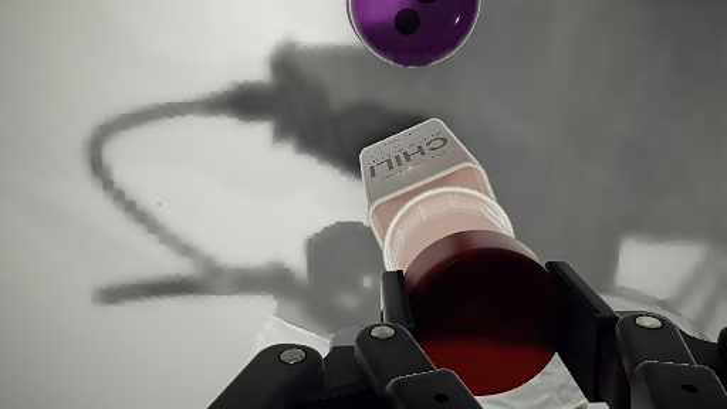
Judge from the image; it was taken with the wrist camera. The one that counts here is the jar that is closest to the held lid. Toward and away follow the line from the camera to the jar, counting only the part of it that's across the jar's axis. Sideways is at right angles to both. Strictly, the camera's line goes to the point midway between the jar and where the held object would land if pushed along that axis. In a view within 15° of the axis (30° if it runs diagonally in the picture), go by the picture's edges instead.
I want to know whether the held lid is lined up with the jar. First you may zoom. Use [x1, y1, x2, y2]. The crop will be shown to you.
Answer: [330, 130, 600, 400]
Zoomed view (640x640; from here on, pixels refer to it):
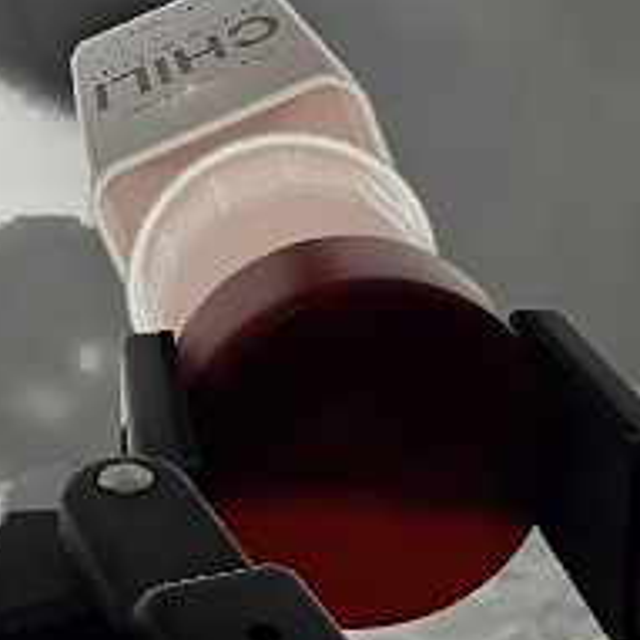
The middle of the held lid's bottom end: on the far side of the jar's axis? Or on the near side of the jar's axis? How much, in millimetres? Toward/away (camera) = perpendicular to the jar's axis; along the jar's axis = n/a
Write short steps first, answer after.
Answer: Leading end at [340, 407], jar at [301, 324]
Gap along the axis ≈ 8.9 mm
Pushed straight on, it lands at [325, 373]
Its miss has a component of 54.9 px to the far side
Scale that way ≈ 7.11 px/mm
Offset = 54.9 / 7.11 = 7.7 mm
Answer: Far side, 7.7 mm
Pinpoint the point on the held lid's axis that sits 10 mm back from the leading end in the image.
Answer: [357, 445]
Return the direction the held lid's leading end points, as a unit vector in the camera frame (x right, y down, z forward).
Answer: [-0.02, -0.27, 0.96]
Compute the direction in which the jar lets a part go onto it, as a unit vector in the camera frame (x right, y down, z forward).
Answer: [-0.04, -0.32, 0.95]
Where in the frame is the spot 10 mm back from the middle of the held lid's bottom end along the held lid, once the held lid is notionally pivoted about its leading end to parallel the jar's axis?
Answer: [359, 449]
